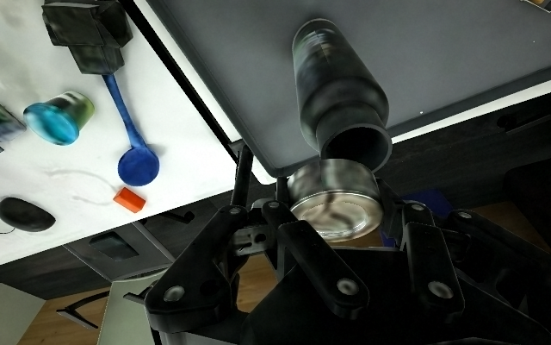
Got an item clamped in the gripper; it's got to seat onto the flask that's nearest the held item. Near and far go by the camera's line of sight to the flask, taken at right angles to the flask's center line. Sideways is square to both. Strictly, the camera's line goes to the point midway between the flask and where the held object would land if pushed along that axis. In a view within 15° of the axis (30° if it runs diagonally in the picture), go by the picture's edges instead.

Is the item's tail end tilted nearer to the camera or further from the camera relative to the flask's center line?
further
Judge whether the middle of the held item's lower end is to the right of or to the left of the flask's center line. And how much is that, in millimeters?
left, 22 mm
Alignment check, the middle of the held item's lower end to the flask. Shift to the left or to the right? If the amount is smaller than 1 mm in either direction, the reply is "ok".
right
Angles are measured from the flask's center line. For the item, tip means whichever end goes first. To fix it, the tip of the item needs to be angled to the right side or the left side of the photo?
It needs to be angled to the left side.
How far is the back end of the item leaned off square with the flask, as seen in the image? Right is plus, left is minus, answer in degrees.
-3°
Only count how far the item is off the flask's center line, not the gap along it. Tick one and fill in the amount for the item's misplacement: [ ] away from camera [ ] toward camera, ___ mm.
Away from camera, 2 mm
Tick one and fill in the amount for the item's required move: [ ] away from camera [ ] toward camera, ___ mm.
Toward camera, 2 mm
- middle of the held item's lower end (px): [329, 189]
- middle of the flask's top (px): [355, 154]
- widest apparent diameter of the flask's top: 75 px
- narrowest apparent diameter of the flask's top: 54 px
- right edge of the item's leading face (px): [375, 179]
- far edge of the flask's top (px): [361, 178]
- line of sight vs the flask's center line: 40 degrees
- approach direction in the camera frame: [0.02, -0.66, 0.75]
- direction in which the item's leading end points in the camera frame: [0.03, -0.75, 0.66]
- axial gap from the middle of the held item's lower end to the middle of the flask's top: 24 mm
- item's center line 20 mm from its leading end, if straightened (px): [334, 213]
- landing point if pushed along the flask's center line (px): [324, 164]
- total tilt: 7 degrees
